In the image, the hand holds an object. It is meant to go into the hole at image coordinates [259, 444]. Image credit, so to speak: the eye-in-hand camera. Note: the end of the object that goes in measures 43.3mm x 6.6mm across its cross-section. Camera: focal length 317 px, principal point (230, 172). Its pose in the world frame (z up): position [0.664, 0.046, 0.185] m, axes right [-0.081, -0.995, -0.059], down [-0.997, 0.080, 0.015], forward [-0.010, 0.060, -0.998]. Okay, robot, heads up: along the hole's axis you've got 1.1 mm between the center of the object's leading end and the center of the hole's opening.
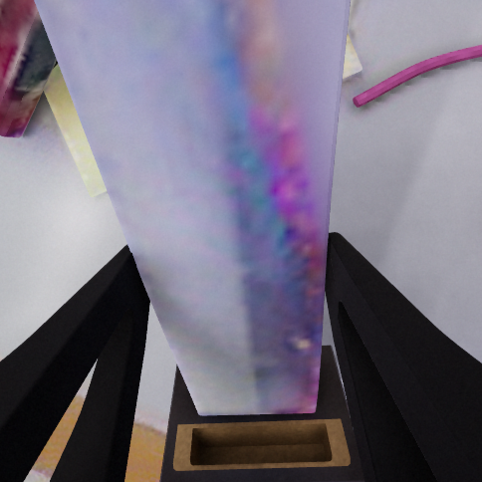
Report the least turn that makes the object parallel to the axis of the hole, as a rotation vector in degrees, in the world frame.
[0, 0, 1]
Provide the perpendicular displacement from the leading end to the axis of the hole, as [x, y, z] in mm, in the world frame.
[-5.6, -0.4, 9.6]
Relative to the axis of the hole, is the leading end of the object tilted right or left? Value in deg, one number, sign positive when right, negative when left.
-1
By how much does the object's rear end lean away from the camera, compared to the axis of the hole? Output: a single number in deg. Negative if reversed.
0
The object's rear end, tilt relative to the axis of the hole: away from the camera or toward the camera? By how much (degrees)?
0°
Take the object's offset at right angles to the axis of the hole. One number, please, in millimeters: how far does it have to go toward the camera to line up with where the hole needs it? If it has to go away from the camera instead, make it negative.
+11.1 mm
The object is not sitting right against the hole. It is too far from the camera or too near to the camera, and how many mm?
Too far from the camera, by 11.1 mm.
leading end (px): (256, 405)
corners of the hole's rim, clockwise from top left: (192, 428), (325, 423), (333, 461), (189, 465)
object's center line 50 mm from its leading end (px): (248, 322)
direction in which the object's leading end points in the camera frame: [0.09, 0.85, 0.52]
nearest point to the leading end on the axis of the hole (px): (259, 442)
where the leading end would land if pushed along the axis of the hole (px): (256, 406)
